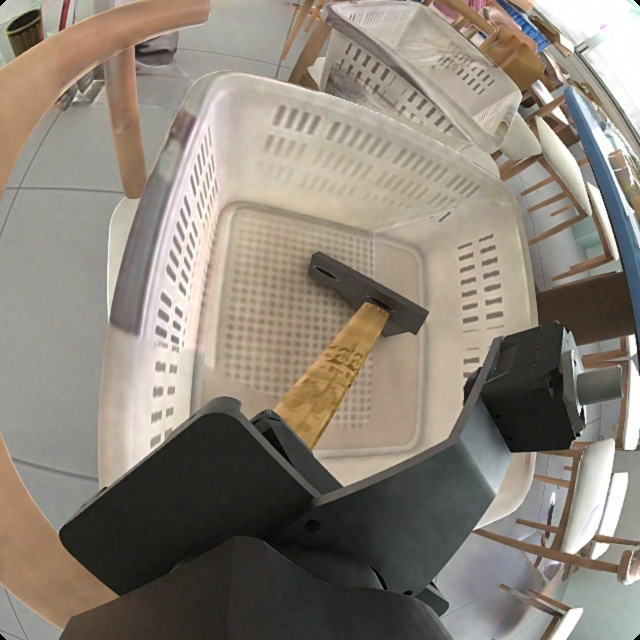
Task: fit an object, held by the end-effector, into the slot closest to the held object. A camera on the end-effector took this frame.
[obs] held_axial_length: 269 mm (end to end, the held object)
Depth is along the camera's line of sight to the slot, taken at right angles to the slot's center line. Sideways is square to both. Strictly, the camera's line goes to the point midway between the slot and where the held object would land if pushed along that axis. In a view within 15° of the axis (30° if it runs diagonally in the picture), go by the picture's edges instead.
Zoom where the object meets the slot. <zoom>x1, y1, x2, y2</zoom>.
<zoom>320, 260, 420, 360</zoom>
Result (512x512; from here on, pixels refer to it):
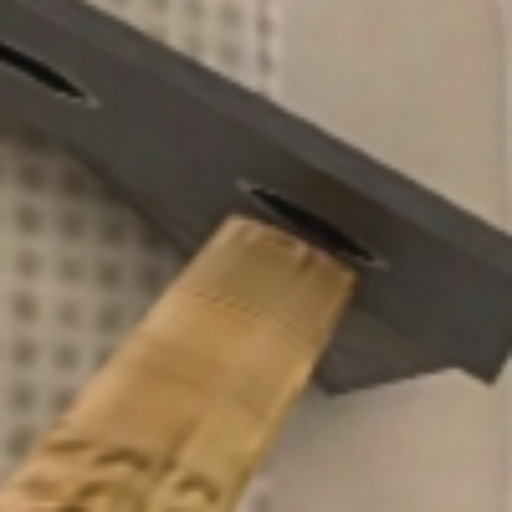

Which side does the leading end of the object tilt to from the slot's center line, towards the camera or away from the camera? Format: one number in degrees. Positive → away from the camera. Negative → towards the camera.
+11.4

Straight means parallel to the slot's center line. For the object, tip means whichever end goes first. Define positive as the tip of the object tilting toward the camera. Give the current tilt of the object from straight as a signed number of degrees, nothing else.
-11.4

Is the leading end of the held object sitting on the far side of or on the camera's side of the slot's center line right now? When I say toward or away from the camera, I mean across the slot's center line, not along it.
Far side

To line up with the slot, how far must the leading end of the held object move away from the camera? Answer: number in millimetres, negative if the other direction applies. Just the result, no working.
-3.5
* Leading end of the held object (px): (296, 244)
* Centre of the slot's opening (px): (311, 223)
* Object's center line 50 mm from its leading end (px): (241, 326)
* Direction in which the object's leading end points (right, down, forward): [0.39, -0.36, 0.85]
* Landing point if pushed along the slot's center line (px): (305, 235)
